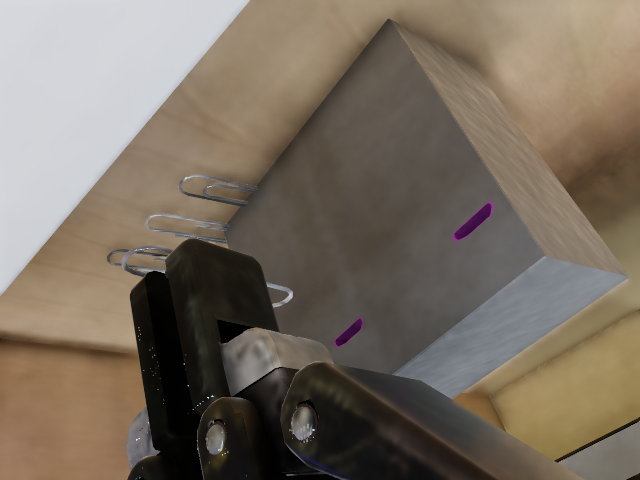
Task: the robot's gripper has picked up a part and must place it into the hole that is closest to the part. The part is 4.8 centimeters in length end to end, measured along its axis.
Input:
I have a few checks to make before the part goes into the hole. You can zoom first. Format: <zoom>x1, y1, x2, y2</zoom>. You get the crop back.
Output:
<zoom>240, 210, 390, 360</zoom>
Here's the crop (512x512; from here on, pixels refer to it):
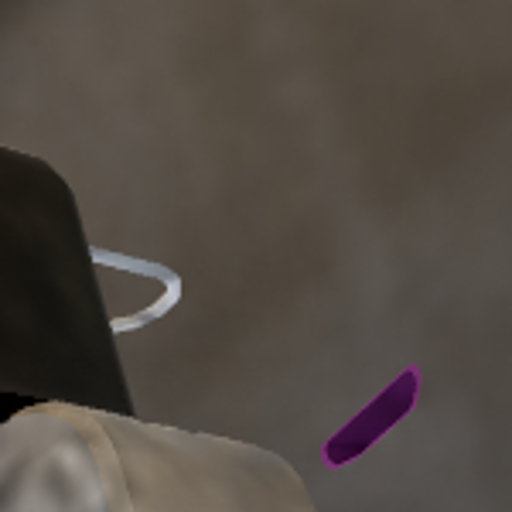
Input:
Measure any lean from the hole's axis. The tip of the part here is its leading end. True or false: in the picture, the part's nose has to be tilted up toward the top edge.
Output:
True
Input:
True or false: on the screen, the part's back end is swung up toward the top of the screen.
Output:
True
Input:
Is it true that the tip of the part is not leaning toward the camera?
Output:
Yes
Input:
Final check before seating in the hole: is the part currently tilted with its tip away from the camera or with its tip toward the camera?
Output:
It is tilted with its tip 7.0° away from the camera.
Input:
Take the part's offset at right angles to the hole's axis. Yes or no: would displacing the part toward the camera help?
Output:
Yes
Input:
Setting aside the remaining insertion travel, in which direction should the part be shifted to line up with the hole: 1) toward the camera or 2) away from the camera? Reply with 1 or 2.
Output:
1
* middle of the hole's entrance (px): [372, 422]
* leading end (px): [162, 311]
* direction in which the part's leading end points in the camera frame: [0.66, 0.26, 0.71]
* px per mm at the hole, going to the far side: 8.7
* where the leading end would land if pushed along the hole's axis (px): [346, 329]
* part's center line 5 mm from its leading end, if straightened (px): [109, 306]
